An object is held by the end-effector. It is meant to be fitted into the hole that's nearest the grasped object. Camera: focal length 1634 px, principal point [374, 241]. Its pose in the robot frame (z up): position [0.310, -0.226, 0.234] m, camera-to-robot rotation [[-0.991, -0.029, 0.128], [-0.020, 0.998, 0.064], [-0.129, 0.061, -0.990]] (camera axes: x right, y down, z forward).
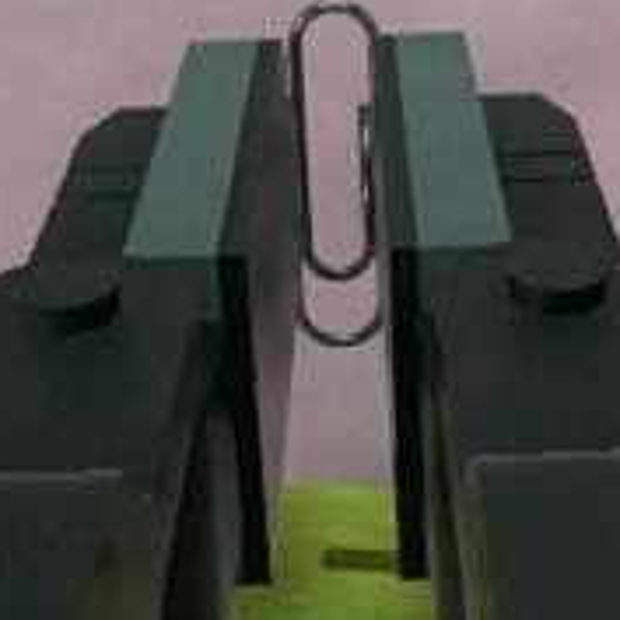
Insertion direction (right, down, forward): [0.03, 0.90, 0.44]
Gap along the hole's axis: 16 mm
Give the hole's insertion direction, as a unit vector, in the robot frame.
[0.00, 0.92, -0.38]
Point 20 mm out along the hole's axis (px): [372, 344]
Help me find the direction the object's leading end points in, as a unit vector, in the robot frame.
[-0.01, 0.94, -0.34]
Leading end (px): [343, 347]
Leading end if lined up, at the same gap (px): [374, 389]
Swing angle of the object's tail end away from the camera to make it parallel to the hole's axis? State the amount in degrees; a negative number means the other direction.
-3
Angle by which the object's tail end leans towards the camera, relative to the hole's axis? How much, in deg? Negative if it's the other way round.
-3
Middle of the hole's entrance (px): [380, 561]
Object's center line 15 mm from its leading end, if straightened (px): [335, 175]
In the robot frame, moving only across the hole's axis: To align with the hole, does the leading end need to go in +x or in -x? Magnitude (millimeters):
3 mm -x
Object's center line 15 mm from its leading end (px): [334, 171]
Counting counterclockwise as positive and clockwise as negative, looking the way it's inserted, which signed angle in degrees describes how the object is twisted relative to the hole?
9°
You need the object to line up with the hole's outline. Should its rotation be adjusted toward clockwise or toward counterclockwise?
It should be adjusted toward clockwise.
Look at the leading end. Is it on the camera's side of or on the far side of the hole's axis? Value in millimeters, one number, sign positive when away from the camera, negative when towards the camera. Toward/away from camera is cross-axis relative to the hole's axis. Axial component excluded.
+7
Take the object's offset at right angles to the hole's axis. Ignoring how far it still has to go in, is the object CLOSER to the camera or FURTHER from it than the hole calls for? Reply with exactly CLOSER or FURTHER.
FURTHER
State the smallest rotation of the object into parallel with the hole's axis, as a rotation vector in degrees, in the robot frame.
[-3, 0, -1]
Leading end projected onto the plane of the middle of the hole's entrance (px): [350, 513]
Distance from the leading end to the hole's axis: 7 mm
